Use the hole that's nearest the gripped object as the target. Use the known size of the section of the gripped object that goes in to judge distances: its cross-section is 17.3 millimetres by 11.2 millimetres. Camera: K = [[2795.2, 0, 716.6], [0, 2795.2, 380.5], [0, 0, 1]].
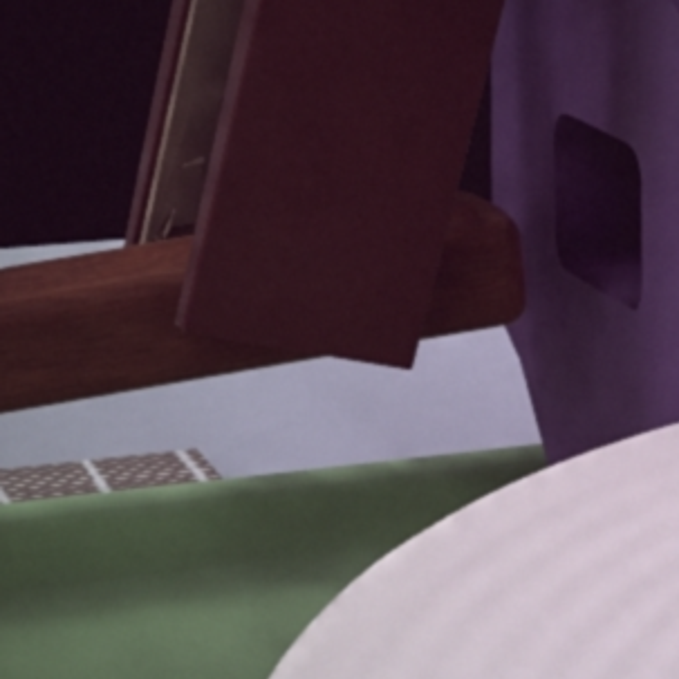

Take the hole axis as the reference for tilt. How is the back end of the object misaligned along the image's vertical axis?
Tilted down
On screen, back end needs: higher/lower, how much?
Higher, 5°
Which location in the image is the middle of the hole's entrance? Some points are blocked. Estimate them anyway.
[596, 209]
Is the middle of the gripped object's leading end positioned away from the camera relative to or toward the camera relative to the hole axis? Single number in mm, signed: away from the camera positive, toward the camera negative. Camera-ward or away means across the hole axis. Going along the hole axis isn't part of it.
+8.4
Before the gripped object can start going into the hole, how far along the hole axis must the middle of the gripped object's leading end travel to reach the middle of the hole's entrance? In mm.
6.5 mm
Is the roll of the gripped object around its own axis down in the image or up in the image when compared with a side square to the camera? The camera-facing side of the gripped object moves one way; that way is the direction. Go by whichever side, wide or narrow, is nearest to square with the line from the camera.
Down
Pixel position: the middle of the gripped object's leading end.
[512, 251]
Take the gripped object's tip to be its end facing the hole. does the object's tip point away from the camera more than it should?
no
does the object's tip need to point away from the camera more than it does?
yes
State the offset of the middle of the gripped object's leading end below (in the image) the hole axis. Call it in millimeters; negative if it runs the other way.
+3.5
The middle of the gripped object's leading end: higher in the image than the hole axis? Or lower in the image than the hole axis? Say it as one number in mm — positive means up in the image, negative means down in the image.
-3.5
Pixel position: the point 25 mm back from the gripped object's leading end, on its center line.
[282, 292]
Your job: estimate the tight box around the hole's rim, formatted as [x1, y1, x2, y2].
[553, 107, 643, 316]
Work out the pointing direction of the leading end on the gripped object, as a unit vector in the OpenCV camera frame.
[0.91, -0.18, 0.37]
